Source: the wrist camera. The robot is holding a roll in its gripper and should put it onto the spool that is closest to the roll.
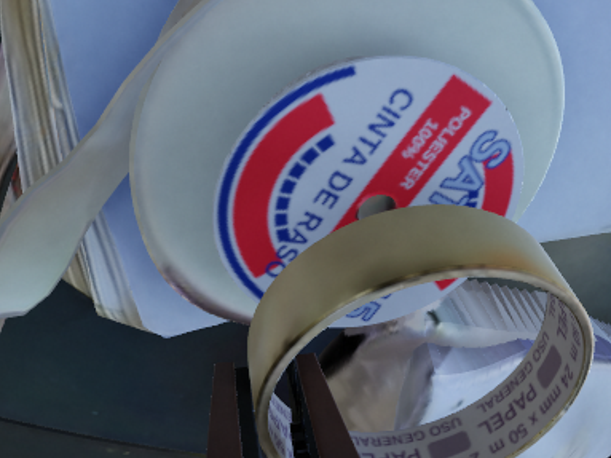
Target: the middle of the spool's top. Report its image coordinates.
[378, 212]

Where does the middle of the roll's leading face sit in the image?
[409, 339]

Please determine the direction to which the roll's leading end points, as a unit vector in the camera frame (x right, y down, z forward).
[-0.29, -0.58, 0.76]

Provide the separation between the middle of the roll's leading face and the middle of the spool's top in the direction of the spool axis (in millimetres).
21

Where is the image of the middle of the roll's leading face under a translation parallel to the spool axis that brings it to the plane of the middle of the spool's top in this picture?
[384, 284]

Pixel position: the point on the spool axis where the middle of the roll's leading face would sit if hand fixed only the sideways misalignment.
[404, 266]

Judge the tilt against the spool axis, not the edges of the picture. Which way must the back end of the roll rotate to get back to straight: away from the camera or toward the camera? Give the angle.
Away from the camera, 5°

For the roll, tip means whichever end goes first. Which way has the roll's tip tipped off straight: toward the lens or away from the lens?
Away from the lens, by 5°.

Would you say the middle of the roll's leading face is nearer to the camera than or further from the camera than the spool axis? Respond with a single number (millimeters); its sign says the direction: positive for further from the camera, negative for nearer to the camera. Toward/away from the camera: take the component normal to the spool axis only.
24

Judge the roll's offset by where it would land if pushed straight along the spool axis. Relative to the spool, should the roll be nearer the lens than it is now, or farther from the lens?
Nearer

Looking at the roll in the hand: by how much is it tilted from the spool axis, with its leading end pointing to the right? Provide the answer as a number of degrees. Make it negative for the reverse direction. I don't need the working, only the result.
3

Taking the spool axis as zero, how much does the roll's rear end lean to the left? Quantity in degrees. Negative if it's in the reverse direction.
3
